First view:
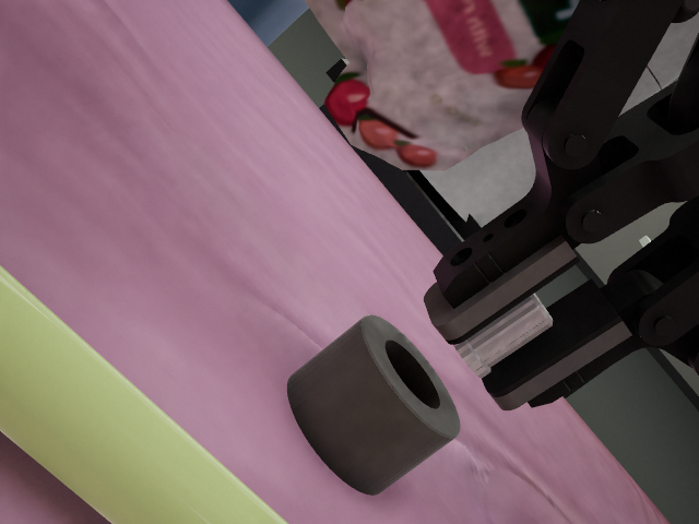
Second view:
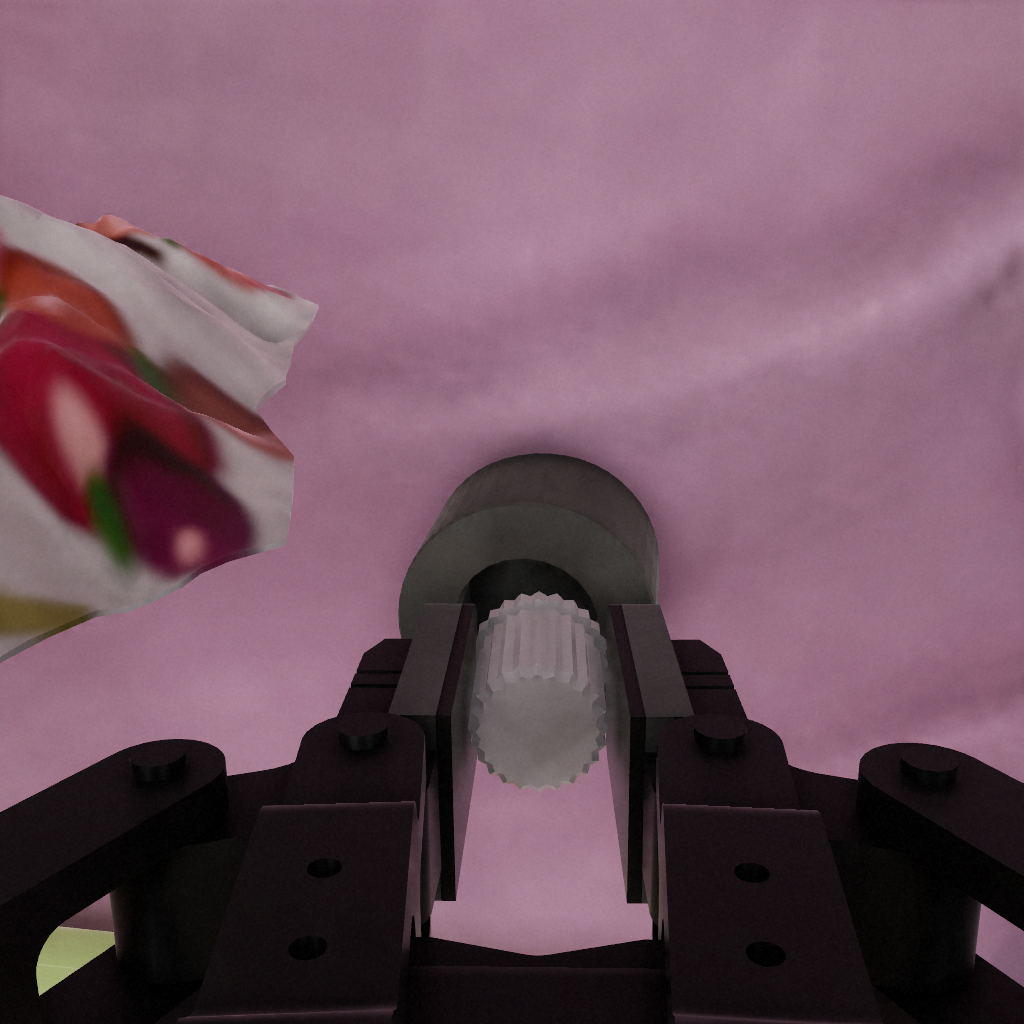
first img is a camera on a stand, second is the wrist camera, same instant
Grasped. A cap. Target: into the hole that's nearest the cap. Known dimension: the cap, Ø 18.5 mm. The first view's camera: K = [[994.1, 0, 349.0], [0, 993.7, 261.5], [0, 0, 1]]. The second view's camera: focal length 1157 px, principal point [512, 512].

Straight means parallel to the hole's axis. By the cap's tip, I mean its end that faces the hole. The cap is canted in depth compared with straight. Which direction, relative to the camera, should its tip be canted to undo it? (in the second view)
Toward the camera
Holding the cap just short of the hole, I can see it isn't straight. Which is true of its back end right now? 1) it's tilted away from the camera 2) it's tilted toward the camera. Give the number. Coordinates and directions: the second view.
2
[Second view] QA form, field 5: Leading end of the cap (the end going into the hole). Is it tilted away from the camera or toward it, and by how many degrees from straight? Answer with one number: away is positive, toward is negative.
5°
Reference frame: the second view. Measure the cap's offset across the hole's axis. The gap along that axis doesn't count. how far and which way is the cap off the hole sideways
3 mm right
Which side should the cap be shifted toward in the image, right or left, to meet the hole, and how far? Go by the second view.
Left, 3 mm
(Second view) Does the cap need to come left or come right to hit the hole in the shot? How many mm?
Left, 3 mm
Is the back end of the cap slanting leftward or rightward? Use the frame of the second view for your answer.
It slants rightward.
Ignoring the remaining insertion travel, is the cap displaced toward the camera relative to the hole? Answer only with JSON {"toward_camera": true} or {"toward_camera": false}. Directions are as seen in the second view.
{"toward_camera": true}
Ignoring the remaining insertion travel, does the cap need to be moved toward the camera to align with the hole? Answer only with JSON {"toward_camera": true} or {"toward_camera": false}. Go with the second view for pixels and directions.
{"toward_camera": false}
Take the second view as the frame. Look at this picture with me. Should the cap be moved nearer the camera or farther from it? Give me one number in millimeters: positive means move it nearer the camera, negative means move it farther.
-3 mm
